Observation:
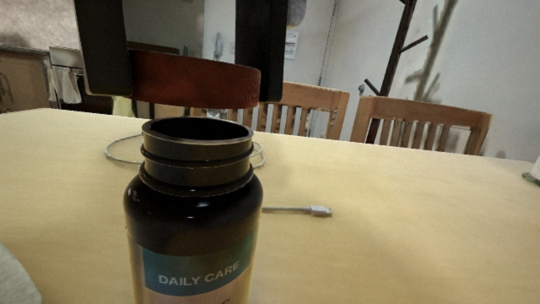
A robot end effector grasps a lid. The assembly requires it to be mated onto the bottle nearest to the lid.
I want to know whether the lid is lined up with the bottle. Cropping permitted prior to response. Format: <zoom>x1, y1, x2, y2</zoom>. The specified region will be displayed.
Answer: <zoom>80, 0, 310, 230</zoom>
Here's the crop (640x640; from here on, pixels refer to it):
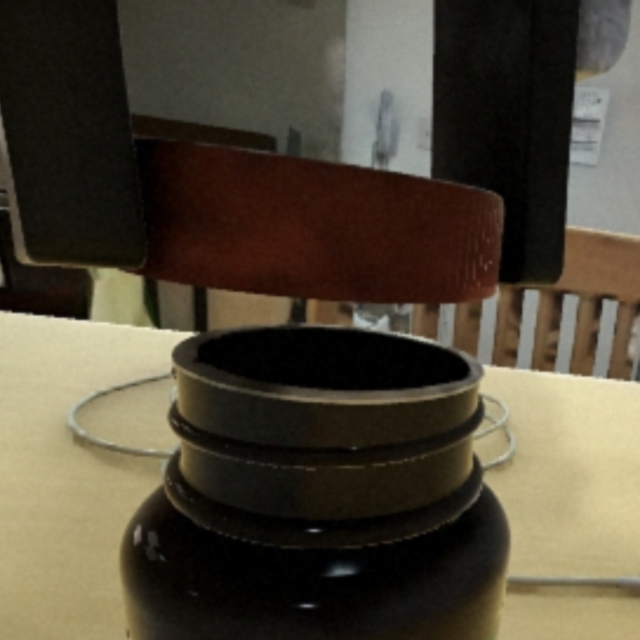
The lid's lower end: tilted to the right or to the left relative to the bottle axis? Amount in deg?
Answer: 0°
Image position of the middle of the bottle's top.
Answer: (340, 352)
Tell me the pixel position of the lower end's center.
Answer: (318, 272)
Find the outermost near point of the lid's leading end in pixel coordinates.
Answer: (313, 300)
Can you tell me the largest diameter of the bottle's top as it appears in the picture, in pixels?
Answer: 313 px
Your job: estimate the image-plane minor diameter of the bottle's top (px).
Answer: 72 px
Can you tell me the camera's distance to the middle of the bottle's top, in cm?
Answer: 7.4 cm
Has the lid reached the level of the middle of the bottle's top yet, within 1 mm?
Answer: no
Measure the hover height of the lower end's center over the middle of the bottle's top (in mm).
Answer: 9.2 mm
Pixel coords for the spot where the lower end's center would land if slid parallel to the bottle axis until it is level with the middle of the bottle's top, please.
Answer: (317, 350)
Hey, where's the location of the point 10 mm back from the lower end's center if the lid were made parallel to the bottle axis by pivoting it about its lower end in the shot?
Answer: (320, 178)
